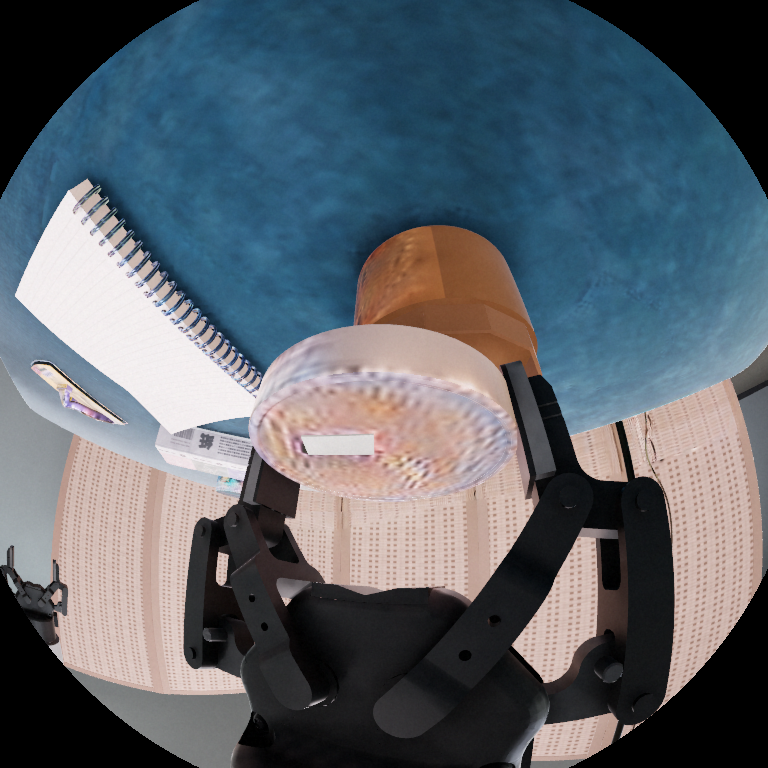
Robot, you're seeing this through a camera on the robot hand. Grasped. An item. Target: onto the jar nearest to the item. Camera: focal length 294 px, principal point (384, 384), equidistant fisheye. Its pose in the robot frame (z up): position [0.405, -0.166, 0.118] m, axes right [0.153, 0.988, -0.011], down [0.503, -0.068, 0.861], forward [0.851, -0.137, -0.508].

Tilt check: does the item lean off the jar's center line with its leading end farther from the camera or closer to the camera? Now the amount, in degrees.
Farther, 9.7°

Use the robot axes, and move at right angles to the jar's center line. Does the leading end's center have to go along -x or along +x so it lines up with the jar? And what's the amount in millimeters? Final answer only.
+x, 13.8 mm

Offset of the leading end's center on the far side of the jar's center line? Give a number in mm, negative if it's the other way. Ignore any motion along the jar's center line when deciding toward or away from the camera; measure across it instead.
-13.2

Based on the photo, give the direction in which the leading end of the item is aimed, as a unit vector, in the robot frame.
[0.17, 0.00, -0.99]

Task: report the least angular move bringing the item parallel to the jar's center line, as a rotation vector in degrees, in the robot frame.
[0, 10, 0]

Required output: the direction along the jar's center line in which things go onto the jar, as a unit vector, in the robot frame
[0.00, 0.00, -1.00]

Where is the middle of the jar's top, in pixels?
(448, 391)

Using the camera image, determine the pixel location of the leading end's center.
(384, 422)

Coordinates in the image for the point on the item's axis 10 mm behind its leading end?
(383, 449)

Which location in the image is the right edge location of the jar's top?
(537, 386)

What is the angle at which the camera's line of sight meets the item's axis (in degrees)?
57.5°

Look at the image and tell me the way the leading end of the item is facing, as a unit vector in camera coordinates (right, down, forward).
[0.04, -0.76, 0.64]

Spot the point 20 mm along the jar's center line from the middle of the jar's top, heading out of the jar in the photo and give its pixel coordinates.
(453, 439)

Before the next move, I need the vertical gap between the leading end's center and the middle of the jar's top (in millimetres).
17.6 mm

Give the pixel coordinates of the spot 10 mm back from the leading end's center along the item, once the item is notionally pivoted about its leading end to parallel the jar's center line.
(383, 451)

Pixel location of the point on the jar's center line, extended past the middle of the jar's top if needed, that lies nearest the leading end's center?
(453, 433)

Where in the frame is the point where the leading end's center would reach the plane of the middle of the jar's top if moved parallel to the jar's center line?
(384, 378)
